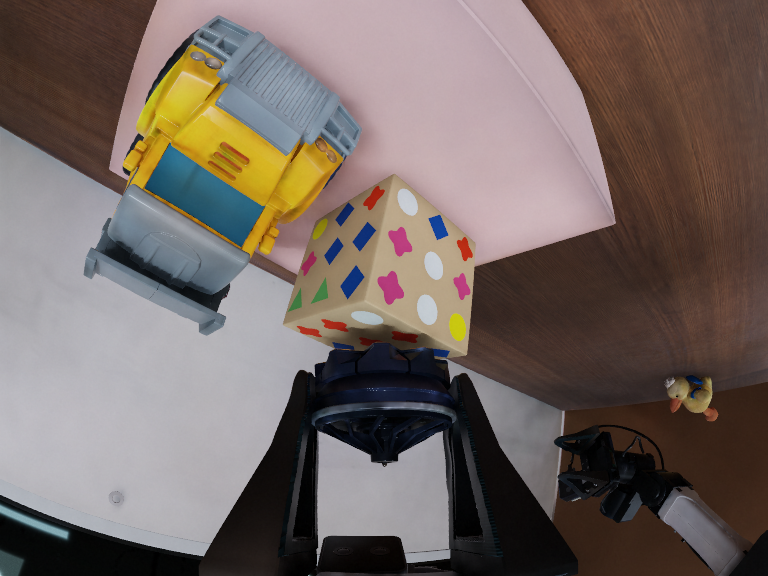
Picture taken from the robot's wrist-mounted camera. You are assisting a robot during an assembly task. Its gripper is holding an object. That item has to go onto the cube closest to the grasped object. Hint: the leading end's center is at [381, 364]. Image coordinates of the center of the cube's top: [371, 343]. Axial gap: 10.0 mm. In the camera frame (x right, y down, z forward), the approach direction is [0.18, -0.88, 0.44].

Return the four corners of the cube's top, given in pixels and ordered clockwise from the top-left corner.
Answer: [280, 327], [364, 303], [467, 357], [375, 367]
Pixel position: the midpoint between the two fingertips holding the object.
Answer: [383, 378]
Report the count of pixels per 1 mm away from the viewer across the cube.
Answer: 0.7
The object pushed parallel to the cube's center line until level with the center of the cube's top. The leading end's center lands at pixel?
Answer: [385, 339]
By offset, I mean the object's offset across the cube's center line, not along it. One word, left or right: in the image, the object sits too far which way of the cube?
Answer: right
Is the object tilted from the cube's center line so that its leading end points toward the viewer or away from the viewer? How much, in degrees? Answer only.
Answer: 6° away
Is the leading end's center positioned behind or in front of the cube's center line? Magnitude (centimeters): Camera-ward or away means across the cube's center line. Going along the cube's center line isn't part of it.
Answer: 0.79 cm in front
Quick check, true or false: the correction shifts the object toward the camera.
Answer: False
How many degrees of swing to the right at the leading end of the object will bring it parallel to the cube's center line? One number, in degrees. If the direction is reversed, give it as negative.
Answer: 11
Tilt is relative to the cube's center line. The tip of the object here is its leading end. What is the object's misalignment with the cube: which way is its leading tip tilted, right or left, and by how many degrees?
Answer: Left, 11 degrees
